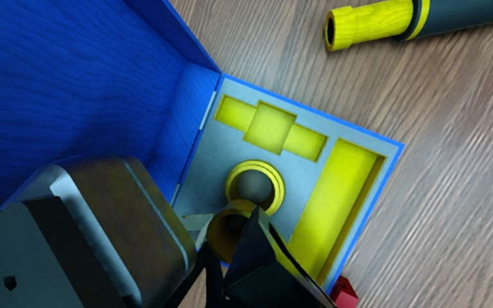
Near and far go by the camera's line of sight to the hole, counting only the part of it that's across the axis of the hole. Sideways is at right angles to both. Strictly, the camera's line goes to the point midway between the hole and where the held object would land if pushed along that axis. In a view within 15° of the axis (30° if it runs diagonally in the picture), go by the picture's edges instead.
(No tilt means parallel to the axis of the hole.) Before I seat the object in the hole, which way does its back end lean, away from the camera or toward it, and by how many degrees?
Away from the camera, by 5 degrees.

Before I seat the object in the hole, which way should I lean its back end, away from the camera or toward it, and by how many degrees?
Toward the camera, by 5 degrees.

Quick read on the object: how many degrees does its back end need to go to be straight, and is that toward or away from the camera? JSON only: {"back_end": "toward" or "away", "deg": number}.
{"back_end": "toward", "deg": 5}

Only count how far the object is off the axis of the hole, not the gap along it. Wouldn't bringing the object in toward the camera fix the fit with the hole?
Yes
